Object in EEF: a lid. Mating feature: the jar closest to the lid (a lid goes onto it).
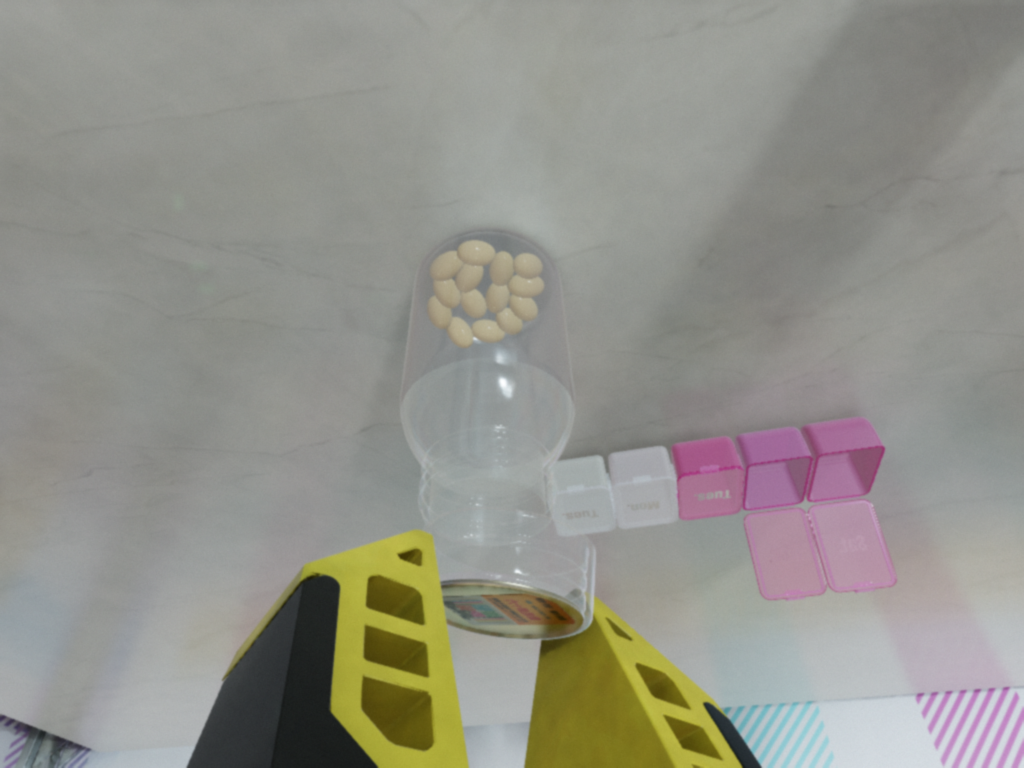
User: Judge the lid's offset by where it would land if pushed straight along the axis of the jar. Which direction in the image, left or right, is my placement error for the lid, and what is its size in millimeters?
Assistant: Right, 4.8 mm
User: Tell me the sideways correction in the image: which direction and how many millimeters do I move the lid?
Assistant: Left, 4.8 mm
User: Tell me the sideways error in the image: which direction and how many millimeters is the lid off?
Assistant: Right, 4.8 mm
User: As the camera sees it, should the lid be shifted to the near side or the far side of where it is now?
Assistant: the far side
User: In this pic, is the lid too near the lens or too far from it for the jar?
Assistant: Too near
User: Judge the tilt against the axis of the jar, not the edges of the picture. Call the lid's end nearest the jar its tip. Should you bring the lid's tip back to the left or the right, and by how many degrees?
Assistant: The left, 8°
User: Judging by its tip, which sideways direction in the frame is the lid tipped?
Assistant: Right
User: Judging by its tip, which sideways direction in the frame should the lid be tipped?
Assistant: Left
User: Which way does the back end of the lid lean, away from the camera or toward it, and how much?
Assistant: Away from the camera, 6 degrees.
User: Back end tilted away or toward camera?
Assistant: away
